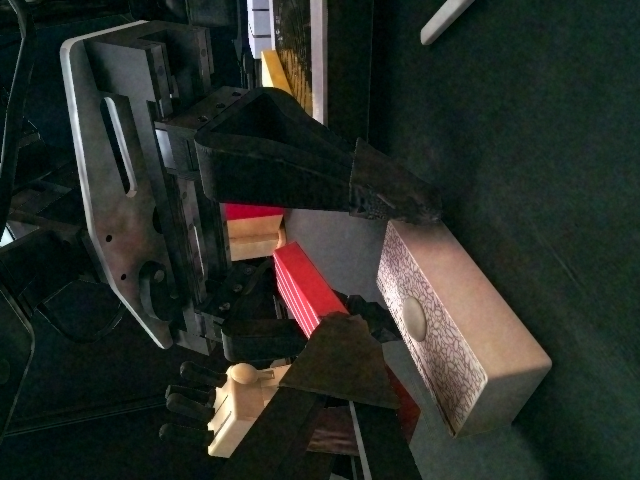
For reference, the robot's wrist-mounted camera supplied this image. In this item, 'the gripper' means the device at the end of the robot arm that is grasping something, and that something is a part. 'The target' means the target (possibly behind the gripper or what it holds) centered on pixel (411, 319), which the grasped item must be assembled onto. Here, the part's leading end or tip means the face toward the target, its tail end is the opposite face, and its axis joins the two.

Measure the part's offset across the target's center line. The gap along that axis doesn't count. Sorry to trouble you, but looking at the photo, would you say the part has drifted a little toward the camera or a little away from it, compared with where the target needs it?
away
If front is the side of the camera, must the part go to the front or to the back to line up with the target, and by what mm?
To the front, 3.4 mm.
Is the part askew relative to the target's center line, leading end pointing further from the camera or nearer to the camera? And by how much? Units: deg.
5 deg further
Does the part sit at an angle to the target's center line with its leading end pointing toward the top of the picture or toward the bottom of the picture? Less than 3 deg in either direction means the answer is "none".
Up
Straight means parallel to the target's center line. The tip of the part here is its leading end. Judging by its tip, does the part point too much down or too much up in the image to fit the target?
up
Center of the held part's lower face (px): [345, 330]
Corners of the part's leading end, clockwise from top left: [294, 239], [423, 410], [409, 445], [298, 281]
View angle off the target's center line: 67 deg
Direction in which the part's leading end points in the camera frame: [0.87, -0.34, 0.35]
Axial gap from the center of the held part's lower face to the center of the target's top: 23.0 mm
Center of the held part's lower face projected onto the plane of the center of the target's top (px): [407, 319]
